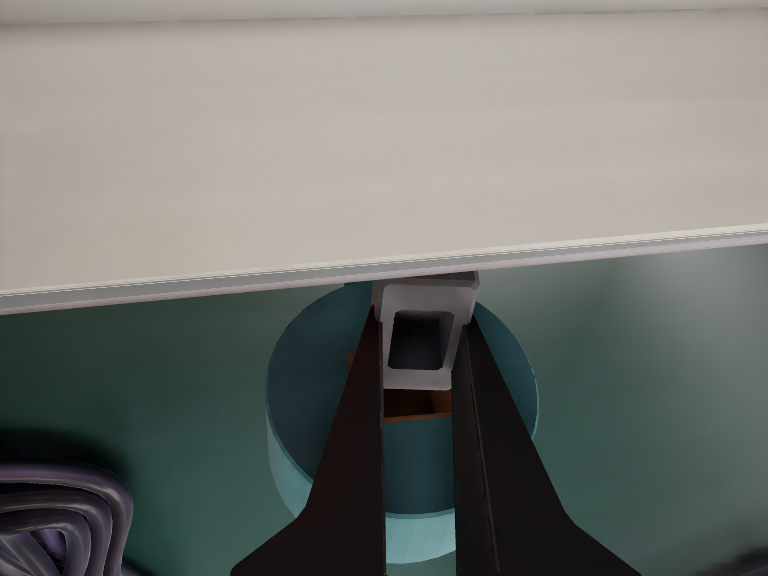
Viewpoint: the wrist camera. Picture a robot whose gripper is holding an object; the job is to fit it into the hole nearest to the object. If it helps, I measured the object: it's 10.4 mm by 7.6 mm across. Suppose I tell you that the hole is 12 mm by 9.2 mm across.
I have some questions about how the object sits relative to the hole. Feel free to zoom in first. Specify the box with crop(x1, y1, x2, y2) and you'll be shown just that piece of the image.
crop(220, 220, 520, 520)
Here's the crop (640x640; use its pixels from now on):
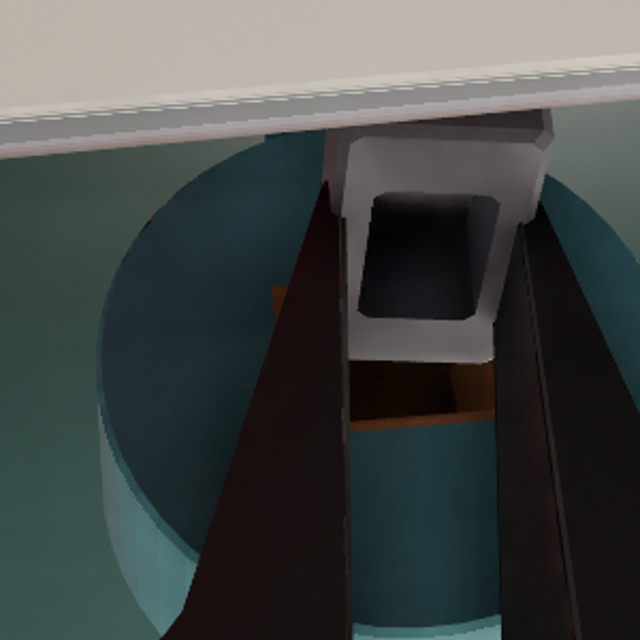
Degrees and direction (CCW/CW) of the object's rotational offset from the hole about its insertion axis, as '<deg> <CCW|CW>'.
7 CW
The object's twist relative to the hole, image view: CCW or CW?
CW
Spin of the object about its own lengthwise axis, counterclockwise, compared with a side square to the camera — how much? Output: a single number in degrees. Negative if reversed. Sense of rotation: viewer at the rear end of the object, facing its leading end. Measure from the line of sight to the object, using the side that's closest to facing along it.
10
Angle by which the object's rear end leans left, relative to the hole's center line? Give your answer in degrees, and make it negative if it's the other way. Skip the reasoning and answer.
1
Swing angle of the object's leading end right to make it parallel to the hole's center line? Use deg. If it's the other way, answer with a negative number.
-1
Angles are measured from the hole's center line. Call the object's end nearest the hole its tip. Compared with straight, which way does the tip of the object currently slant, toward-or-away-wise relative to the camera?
Toward the camera
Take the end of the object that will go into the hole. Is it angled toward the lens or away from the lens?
Toward the lens
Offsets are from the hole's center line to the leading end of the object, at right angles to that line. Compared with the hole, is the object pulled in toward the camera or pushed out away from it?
Pulled in
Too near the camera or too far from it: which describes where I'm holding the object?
Too near the camera.
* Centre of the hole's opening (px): (391, 350)
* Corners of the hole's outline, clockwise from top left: (286, 294), (473, 280), (501, 409), (304, 425)
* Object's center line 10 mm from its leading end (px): (423, 200)
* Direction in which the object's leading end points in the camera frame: [-0.08, 0.66, 0.75]
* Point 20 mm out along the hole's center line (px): (430, 156)
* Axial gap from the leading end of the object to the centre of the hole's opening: 7.7 mm
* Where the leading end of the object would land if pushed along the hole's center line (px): (390, 377)
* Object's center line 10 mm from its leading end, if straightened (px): (424, 211)
